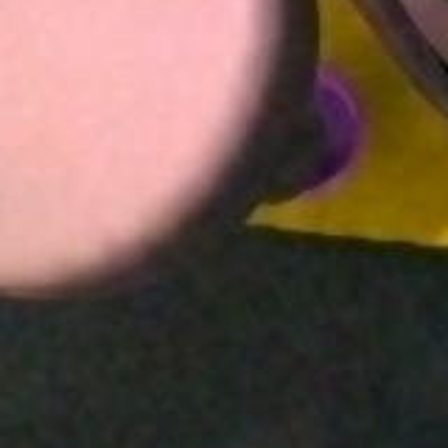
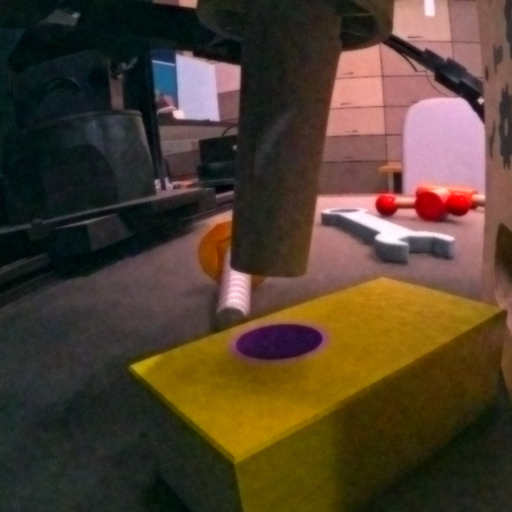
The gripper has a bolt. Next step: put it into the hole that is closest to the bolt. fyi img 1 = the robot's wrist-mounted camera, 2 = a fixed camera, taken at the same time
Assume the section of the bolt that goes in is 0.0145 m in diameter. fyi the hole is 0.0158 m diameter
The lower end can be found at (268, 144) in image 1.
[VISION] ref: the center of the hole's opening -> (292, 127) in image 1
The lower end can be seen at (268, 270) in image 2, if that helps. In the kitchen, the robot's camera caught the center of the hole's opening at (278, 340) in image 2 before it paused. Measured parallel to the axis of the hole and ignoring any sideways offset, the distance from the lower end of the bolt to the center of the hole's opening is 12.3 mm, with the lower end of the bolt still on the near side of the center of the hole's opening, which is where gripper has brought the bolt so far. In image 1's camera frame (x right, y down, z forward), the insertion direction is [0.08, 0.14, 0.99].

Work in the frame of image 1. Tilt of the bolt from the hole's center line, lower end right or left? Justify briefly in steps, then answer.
Lower end at (268, 144)
50 mm back along its center line: (51, 35)
If it were straight, that would be at (186, 81)
The difference has a component of 140.3 px left
At about 15.26 px/mm, that's 140.3 / 15.26 = 9.2 mm
Its back end leans asin(9.2 / 50) = 11° that way, so its lower end points right
Final answer: right
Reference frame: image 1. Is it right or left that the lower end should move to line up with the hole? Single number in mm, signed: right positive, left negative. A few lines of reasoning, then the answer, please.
Lower end at (268, 144), hole at (292, 127)
Gap along the axis ≈ 12.3 mm
Pushed straight in, it lands at (278, 152)
Its miss has a component of 14.5 px left
Scale that way ≈ 8.1 px/mm
Offset = 14.5 / 8.1 = 1.8 mm
Final answer: +1.8
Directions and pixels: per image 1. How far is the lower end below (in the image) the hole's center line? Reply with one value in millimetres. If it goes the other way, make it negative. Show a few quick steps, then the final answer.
Lower end at (268, 144), hole at (292, 127)
Gap along the axis ≈ 12.3 mm
Pushed straight in, it lands at (278, 152)
Its miss has a component of 24.6 px down in the image
Scale that way ≈ 8.09 px/mm
Offset = 24.6 / 8.09 = 3.0 mm
Final answer: +3.0
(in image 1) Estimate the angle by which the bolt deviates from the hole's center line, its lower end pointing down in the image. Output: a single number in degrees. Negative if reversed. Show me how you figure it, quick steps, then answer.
Lower end at (268, 144)
50 mm back along its center line: (51, 35)
If it were straight, that would be at (186, 81)
The difference has a component of 50.2 px up in the image
At about 15.62 px/mm, that's 50.2 / 15.62 = 3.2 mm
Its back end leans asin(3.2 / 50) = 4° that way, so its lower end points down in the image
Final answer: +4
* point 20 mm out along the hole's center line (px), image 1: (277, 109)
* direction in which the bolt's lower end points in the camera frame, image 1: [0.26, 0.20, 0.94]
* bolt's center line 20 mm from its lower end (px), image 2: (278, 158)
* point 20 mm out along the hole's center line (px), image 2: (268, 230)
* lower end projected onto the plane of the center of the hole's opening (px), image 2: (274, 333)
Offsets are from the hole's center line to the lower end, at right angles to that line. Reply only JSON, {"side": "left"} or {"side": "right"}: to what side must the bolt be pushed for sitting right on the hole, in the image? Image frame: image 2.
{"side": "right"}
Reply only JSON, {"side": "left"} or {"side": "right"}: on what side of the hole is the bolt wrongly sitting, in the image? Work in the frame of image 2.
{"side": "left"}
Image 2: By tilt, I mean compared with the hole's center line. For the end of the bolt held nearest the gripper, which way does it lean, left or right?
right
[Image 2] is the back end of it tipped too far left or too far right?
right
